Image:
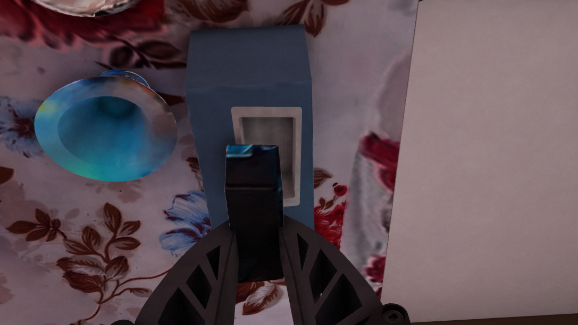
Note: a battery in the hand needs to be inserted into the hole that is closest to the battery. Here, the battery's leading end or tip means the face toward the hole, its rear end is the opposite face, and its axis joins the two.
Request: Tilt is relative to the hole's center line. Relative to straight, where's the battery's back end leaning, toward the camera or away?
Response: It's leaning toward the camera.
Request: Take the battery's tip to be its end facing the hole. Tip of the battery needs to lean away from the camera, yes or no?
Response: No
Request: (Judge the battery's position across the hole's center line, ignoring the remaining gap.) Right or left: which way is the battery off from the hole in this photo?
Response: It's off to the left.
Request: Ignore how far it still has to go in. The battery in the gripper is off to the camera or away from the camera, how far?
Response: Away from the camera, 2.0 mm.
